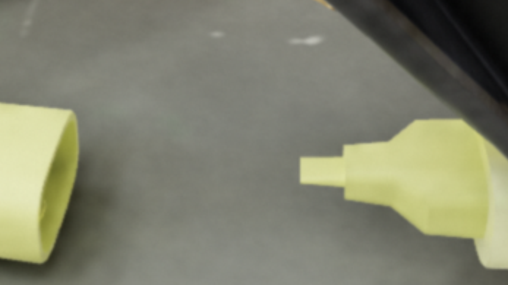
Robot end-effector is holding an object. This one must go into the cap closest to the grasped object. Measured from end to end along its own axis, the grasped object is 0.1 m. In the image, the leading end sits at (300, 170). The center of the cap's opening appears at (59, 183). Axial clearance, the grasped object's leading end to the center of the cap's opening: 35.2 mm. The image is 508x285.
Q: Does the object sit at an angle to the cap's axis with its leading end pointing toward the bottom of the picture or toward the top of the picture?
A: Down
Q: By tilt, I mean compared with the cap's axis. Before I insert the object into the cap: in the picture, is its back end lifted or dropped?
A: Lifted
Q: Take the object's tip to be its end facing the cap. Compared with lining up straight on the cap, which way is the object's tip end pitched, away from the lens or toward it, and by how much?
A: Away from the lens, 3.5°
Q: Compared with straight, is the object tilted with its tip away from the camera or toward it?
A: It's tilted with its tip away from the camera.
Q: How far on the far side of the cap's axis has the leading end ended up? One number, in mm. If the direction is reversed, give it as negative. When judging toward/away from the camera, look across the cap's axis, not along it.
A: -6.8
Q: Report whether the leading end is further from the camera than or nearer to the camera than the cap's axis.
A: Nearer
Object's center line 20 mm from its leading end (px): (451, 176)
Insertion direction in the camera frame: [-0.99, -0.08, 0.14]
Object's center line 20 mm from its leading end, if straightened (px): (449, 187)
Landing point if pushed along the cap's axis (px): (54, 142)
